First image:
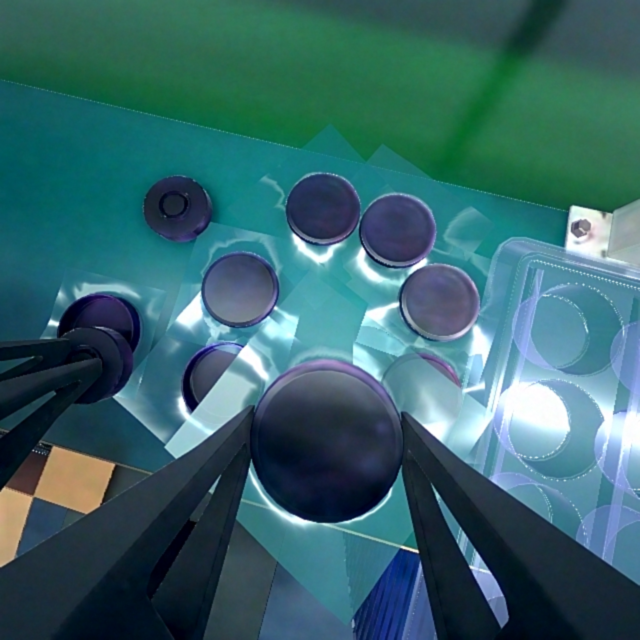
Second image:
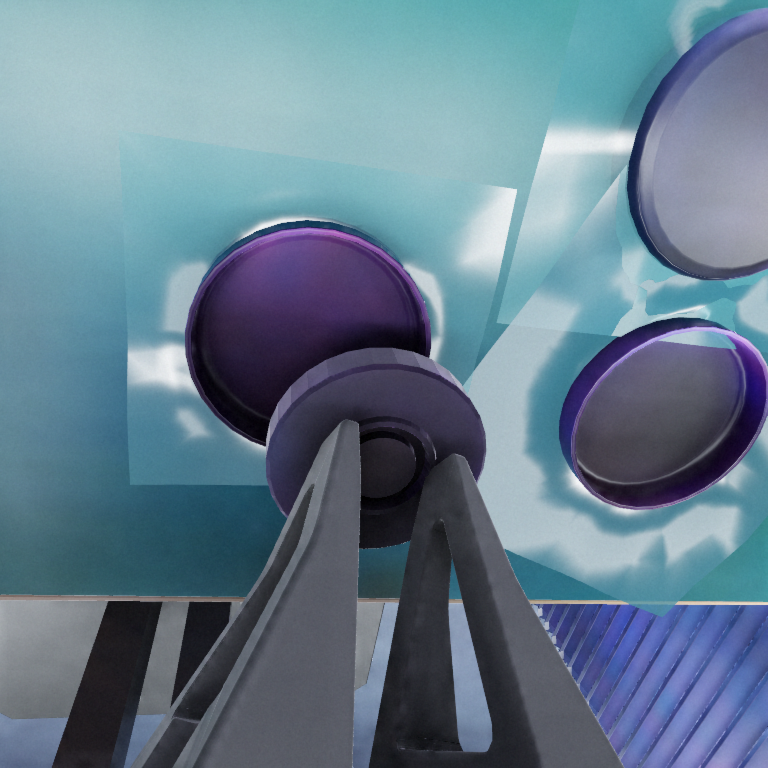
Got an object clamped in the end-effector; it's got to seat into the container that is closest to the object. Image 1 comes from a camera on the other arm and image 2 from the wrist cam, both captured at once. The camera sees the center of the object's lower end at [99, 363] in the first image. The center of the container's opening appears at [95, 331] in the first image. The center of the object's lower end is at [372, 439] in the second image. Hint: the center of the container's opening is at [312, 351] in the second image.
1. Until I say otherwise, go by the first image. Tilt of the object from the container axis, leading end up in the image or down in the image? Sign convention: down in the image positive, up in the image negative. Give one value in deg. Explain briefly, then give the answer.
Leading end at [99, 363]
10 mm back along its center line: [86, 365]
If it were straight, that would be at [86, 364]
The difference has a component of 0.2 px down in the image
At about 1.42 px/mm, that's 0.2 / 1.42 = 0.1 mm
Its back end leans asin(0.1 / 10) = 1° that way, so its leading end points up in the image
Final answer: -1

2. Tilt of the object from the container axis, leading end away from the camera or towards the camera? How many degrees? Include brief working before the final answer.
Leading end at [99, 363]
10 mm back along its center line: [86, 365]
If it were straight, that would be at [86, 364]
The difference has a component of 0.1 px towards the camera
At about 1.38 px/mm, that's 0.1 / 1.38 = 0.1 mm
Its back end leans asin(0.1 / 10) = 1° that way, so its leading end points away from the camera
Final answer: 1 deg away

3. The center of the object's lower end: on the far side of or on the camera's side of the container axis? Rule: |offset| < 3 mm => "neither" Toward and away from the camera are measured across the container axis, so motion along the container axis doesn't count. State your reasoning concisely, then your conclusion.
The first image: leading end at [99, 363], container at [95, 331]
The second image: leading end at [372, 439], container at [312, 351]
Let g be the gap along the axis, d the offset away from the first image's camera, and s the offset downward in the first image
s ≈ 24.9 mm
In the first image it looks -4.9 mm out along the axis: 0.7 g + 0.71 d - 0.05 s = -4.9
In the second image it looks 13.2 mm across the axis (right is positive): -1.0 d + 0.06 s = 13.2
Solving: g = 6.7 mm, d = -11.7 mm
Final answer: Camera's side
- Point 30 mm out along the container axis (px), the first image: [52, 329]
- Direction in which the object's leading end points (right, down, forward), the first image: [0.01, 0.08, 1.00]
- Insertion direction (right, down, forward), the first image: [0.01, 0.10, 1.00]
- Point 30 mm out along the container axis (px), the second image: [318, 408]
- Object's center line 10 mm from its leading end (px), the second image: [378, 461]
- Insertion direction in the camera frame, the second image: [-0.15, -0.44, 0.88]
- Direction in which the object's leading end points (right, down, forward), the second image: [-0.16, -0.46, 0.88]
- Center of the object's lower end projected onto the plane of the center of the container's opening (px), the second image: [369, 427]
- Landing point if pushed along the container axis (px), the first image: [107, 362]

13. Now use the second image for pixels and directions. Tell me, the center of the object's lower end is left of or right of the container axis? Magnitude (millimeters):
10.9 mm right

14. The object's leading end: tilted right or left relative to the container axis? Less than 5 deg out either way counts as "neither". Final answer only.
neither
